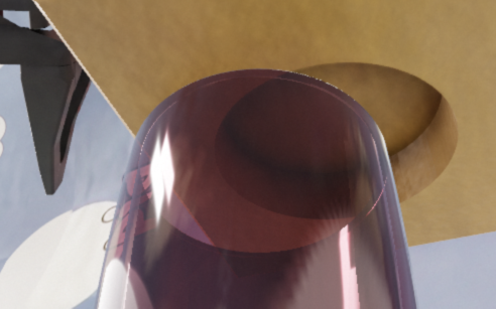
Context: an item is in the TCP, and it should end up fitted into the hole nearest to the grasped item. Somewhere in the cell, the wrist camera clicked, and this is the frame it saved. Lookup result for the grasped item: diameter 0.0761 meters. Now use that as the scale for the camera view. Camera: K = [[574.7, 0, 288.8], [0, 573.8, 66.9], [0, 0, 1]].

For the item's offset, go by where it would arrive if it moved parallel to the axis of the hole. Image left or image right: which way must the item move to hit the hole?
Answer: Image right
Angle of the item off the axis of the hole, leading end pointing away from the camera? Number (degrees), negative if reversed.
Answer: +9
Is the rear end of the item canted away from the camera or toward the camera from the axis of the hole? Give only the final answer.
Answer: toward
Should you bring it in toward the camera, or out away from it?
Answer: Out away from it
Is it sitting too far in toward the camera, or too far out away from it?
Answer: Too far in toward the camera
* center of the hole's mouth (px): (336, 152)
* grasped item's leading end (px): (260, 174)
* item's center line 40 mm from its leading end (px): (258, 291)
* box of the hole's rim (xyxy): [214, 62, 458, 219]
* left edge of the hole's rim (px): (215, 159)
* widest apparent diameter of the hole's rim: 245 px
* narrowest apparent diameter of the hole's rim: 155 px
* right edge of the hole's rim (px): (457, 144)
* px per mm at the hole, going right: 3.1
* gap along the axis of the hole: 11.8 mm
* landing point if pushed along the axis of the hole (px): (260, 143)
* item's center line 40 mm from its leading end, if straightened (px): (261, 305)
